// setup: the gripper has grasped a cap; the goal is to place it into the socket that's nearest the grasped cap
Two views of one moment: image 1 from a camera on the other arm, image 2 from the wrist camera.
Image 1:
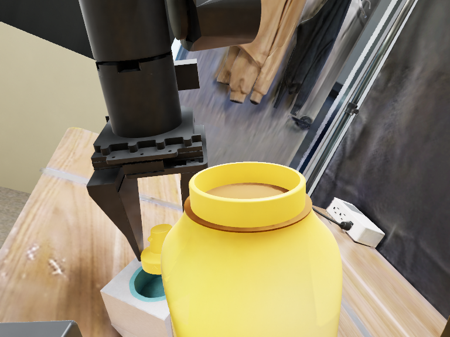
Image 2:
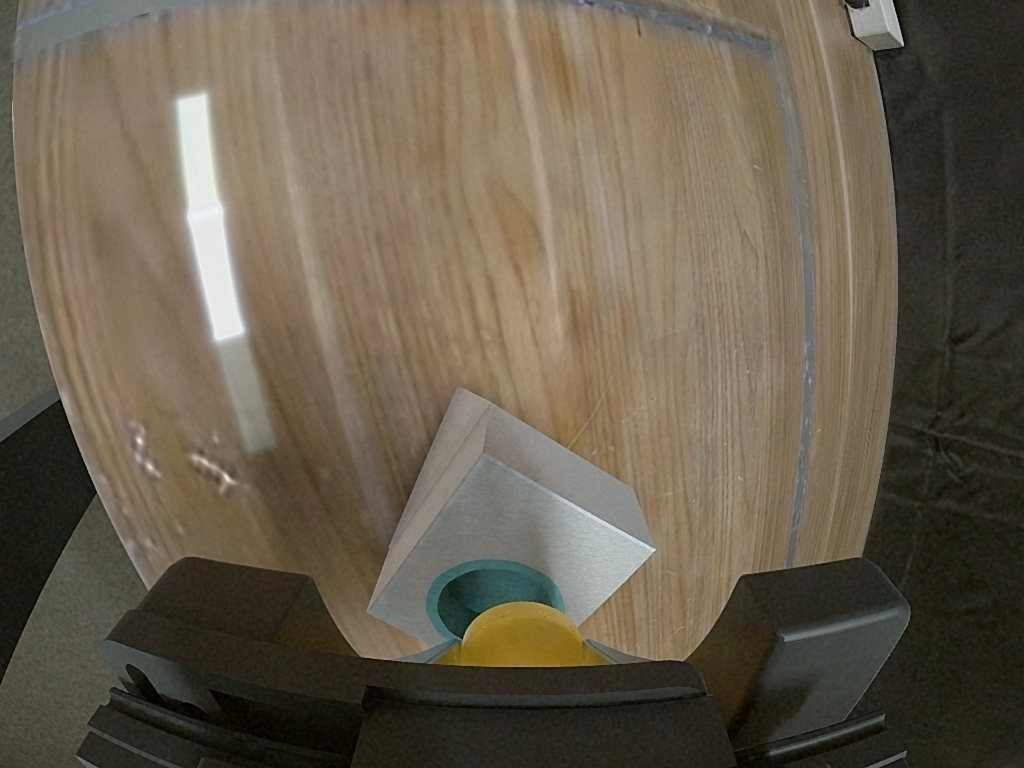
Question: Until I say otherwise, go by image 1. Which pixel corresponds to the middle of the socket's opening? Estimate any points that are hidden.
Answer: (158, 278)
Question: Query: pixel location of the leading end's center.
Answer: (166, 261)
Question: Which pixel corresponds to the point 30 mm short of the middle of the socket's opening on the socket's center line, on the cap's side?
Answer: (152, 251)
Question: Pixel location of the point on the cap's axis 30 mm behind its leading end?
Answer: (161, 228)
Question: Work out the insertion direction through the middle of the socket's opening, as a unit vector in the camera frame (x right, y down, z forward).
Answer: [0.08, 0.89, 0.46]
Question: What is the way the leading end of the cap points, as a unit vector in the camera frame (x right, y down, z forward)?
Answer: [0.10, 0.96, 0.25]
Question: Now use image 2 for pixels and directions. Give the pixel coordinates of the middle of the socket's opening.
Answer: (494, 611)
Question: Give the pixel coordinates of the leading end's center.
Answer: (522, 650)
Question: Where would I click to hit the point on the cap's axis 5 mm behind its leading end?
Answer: (522, 659)
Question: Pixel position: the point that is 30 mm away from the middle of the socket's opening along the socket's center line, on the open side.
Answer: (490, 674)
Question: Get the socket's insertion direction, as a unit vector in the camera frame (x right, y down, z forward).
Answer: [0.02, -0.32, 0.95]
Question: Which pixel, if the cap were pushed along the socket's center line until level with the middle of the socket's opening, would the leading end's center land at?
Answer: (522, 612)
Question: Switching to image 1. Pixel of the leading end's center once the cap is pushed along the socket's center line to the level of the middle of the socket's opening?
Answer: (170, 277)
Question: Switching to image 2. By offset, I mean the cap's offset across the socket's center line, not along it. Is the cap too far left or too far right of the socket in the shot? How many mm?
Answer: Right, 10 mm
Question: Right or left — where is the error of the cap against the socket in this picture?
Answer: Right
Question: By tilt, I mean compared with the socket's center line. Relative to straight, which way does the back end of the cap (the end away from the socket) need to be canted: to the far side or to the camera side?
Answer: Far side
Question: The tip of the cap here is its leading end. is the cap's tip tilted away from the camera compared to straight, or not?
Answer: yes
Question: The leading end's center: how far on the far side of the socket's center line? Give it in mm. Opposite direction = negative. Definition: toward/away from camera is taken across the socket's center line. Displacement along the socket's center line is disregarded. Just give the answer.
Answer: 0
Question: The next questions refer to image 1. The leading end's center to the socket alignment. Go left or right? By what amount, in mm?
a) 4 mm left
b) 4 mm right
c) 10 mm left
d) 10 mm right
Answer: c
